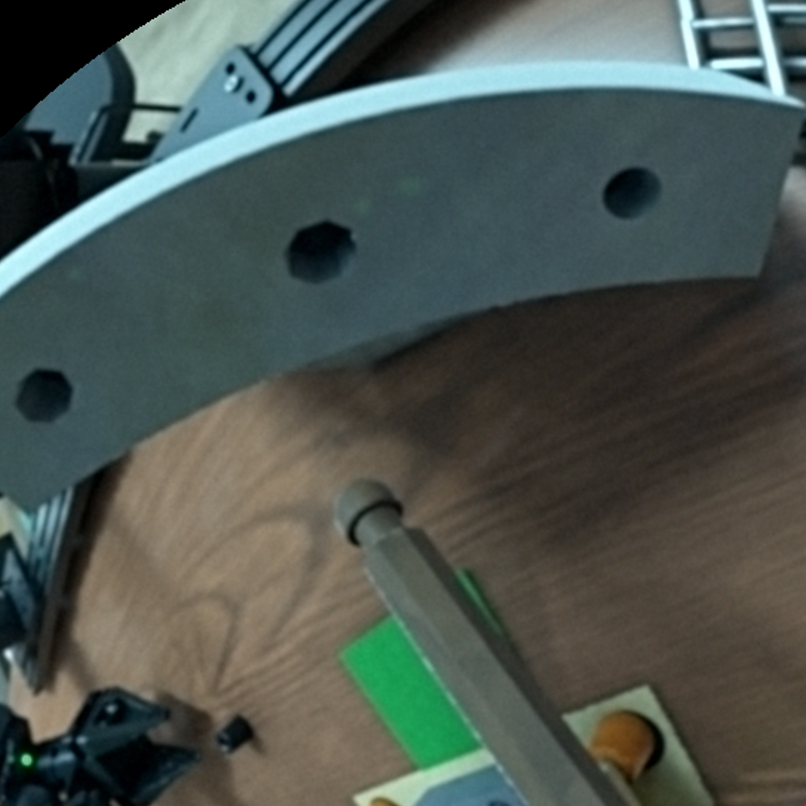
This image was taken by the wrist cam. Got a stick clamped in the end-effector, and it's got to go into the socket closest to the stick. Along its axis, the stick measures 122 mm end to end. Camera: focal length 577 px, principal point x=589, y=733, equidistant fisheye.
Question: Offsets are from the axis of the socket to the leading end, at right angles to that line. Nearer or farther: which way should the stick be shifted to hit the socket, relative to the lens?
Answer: Nearer

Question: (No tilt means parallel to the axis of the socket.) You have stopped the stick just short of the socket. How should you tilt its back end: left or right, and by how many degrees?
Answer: Left, 15°

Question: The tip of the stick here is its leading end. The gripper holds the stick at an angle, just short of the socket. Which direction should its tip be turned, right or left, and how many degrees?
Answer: Right, 15 degrees

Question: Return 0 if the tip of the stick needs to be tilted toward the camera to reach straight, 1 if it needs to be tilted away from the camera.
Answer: 1

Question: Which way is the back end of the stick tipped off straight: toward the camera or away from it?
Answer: The back end is tipped away from the camera.

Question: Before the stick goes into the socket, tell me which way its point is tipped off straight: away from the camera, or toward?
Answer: Toward

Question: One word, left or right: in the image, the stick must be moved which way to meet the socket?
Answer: right

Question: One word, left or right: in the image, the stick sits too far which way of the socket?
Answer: left
